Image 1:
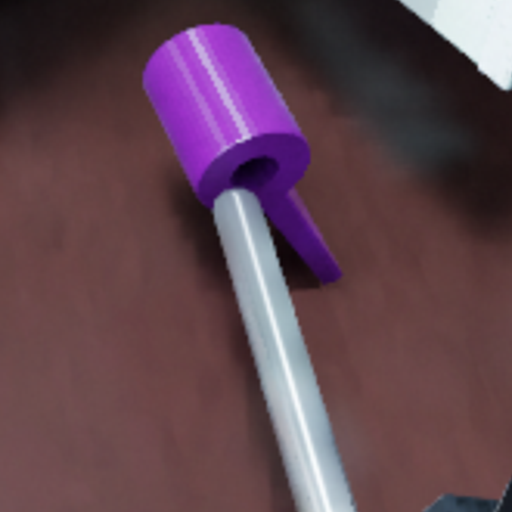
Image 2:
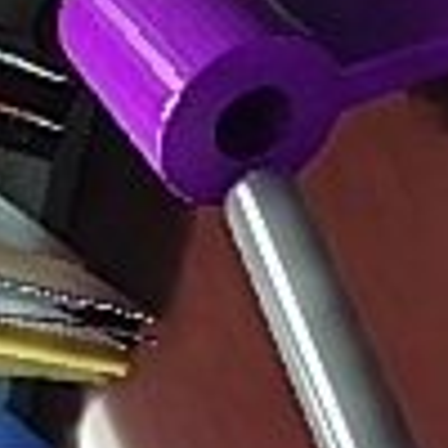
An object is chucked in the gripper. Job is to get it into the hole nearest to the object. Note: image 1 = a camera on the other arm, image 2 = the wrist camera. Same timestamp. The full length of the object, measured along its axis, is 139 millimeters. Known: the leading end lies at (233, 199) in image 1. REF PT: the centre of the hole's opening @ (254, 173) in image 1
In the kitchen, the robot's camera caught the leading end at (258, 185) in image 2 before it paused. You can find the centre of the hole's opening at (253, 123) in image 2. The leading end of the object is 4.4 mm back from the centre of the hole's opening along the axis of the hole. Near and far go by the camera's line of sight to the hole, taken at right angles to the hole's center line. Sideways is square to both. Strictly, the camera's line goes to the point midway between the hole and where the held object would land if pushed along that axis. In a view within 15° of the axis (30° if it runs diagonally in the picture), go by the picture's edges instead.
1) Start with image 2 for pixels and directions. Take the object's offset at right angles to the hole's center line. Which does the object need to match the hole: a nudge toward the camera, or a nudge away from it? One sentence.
It needs a nudge toward the camera.

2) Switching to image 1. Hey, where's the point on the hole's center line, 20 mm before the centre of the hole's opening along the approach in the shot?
(292, 245)

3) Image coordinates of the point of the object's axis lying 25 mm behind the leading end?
(259, 286)

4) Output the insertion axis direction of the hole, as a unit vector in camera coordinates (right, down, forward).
[-0.25, -0.67, 0.70]

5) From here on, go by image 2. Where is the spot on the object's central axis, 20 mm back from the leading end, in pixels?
(309, 306)

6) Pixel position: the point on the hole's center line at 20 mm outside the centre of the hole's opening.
(337, 216)

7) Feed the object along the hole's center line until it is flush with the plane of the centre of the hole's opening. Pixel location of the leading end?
(242, 166)

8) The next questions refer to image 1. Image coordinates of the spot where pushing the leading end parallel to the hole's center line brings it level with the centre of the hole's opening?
(225, 183)
